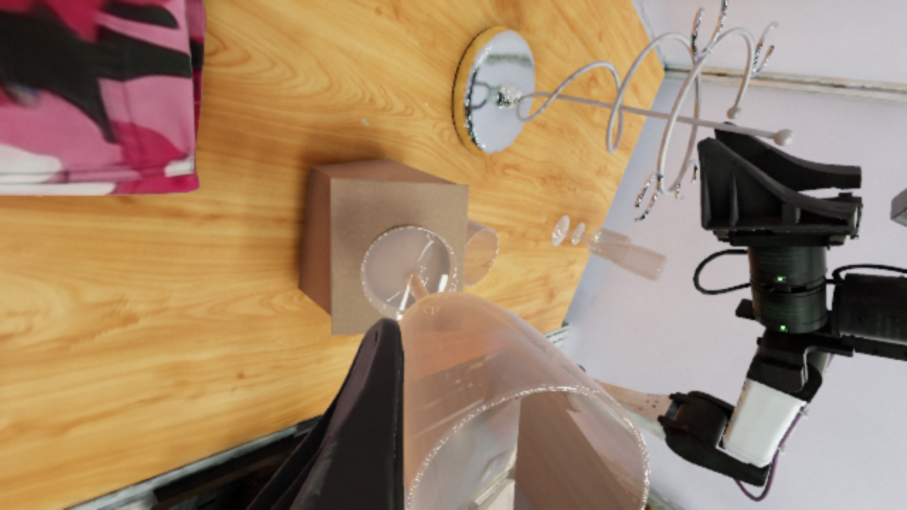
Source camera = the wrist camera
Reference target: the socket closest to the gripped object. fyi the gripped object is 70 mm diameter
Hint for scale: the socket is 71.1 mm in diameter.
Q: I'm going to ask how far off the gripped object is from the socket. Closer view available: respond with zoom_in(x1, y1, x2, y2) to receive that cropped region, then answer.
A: zoom_in(190, 100, 600, 510)
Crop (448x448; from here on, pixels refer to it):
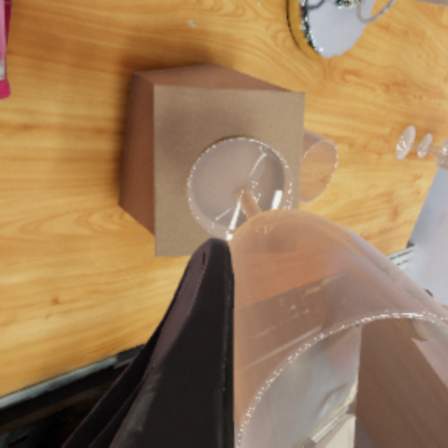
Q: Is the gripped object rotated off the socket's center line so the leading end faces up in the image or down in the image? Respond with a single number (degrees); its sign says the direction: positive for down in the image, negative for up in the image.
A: +1
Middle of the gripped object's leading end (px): [241, 190]
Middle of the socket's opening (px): [238, 182]
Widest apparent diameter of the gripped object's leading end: 107 px
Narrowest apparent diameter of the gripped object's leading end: 102 px
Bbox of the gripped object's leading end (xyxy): [186, 137, 292, 240]
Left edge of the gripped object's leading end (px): [186, 192]
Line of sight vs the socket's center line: 14 degrees
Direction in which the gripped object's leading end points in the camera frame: [-0.22, -0.17, 0.96]
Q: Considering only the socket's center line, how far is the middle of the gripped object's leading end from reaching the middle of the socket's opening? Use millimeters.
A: Can't tell exactly from nearly end-on: roughly 14 to 47 mm. A look from the side would settle it.
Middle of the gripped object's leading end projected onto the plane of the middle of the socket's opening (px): [235, 177]
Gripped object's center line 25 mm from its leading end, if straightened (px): [246, 199]
